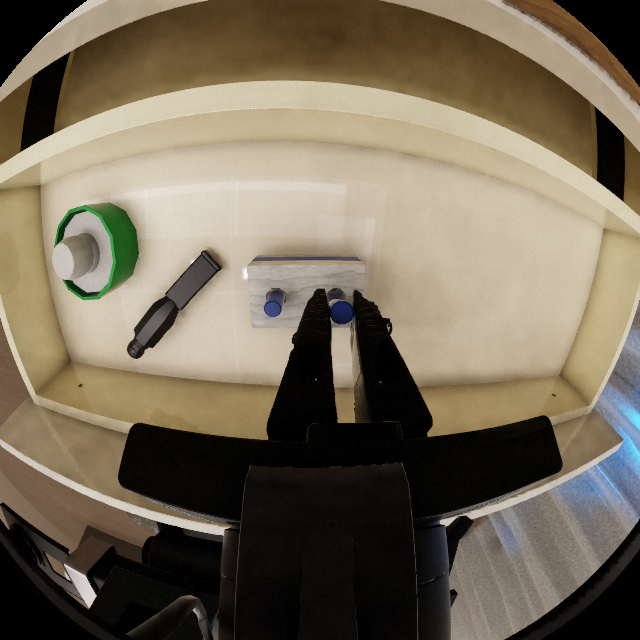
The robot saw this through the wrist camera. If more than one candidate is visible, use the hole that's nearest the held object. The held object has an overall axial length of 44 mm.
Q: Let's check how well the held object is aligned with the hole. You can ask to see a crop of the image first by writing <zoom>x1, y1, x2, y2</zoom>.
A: <zoom>290, 250, 390, 350</zoom>
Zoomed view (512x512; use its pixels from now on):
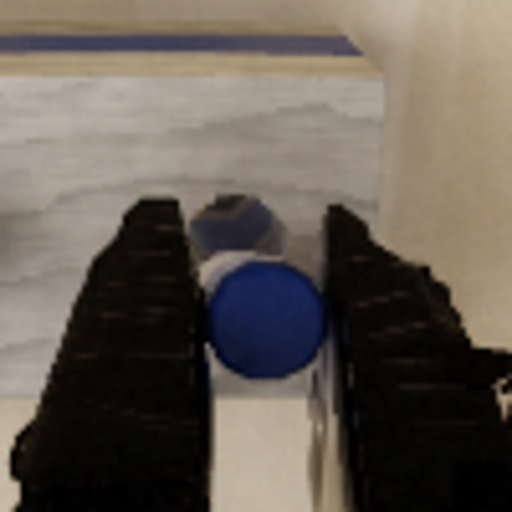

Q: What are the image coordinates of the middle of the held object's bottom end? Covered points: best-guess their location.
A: [233, 294]

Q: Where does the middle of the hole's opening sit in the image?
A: [236, 243]

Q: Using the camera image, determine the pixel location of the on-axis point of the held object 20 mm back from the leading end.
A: [246, 304]

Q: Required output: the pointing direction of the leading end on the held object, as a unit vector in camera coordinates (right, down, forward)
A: [0.00, -0.09, 1.00]

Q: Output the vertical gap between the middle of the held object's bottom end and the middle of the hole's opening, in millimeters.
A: 6.7

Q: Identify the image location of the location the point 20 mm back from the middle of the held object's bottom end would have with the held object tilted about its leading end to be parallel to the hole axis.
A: [255, 377]

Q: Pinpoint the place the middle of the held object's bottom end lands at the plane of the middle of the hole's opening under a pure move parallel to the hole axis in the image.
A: [227, 272]

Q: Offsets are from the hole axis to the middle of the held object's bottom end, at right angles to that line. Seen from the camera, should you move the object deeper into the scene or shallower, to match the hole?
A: Shallower

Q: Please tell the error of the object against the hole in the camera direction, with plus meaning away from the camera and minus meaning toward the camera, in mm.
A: +2.8 mm

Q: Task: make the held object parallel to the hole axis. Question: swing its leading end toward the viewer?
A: yes
